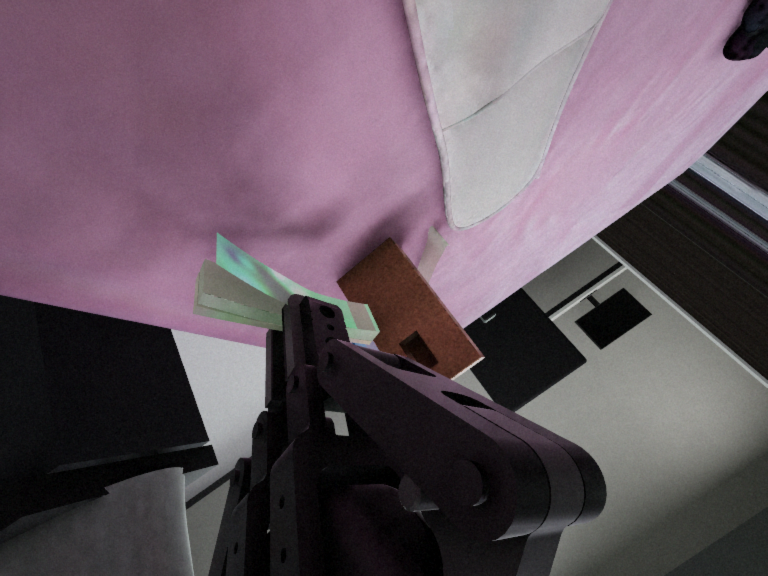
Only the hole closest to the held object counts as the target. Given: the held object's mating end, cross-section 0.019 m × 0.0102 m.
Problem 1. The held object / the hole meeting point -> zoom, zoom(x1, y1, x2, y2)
zoom(230, 230, 470, 470)
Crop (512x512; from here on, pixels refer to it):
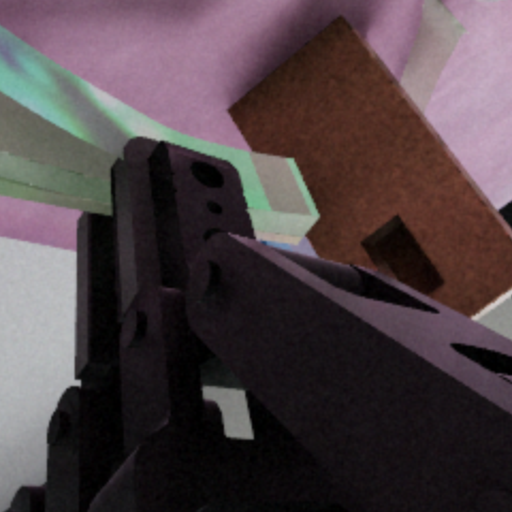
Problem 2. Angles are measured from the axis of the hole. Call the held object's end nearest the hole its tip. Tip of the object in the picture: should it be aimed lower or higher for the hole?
higher
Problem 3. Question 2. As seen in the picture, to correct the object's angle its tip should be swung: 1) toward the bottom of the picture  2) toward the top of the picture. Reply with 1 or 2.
2
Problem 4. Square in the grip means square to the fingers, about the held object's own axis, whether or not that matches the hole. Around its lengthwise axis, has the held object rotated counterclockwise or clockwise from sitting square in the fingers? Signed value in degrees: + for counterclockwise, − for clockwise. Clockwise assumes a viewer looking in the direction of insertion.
+1
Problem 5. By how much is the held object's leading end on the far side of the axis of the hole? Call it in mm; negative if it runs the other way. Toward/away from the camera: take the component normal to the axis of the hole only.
+17.5
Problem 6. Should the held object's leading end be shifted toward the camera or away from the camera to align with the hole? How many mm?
17.5 mm toward
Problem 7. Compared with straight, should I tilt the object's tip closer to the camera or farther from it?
Farther from the camera.
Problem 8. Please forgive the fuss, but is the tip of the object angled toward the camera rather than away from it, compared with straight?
Yes
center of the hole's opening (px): (401, 262)
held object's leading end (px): (294, 200)
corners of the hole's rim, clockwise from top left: (359, 242), (397, 213), (445, 282), (405, 311)
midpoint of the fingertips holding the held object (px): (156, 213)
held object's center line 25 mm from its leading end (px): (202, 178)
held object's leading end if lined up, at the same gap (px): (357, 258)
